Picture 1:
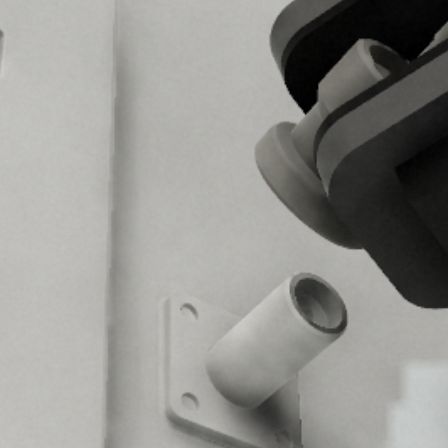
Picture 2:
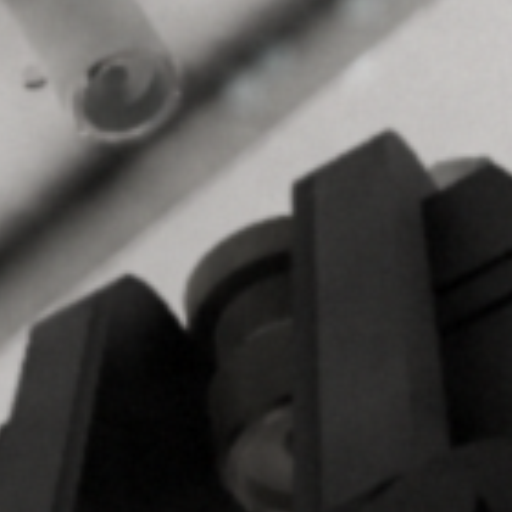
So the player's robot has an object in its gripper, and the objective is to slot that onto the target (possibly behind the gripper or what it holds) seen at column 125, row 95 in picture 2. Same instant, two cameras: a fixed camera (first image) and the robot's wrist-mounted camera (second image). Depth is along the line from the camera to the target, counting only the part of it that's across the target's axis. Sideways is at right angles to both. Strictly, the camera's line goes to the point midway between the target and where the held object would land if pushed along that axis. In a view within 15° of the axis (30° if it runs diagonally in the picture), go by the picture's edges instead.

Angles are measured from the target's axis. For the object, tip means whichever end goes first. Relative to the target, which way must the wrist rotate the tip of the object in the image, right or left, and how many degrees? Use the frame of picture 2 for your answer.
Left, 15.3 degrees

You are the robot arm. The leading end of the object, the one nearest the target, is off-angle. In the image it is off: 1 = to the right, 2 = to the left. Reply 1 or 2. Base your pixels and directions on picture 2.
1

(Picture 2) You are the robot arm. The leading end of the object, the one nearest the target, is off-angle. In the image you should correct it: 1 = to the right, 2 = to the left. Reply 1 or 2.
2

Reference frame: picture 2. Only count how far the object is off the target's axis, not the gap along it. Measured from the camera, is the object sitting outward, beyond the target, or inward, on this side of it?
Outward

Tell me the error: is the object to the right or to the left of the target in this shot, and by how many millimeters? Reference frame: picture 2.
To the right, 2.6 millimeters
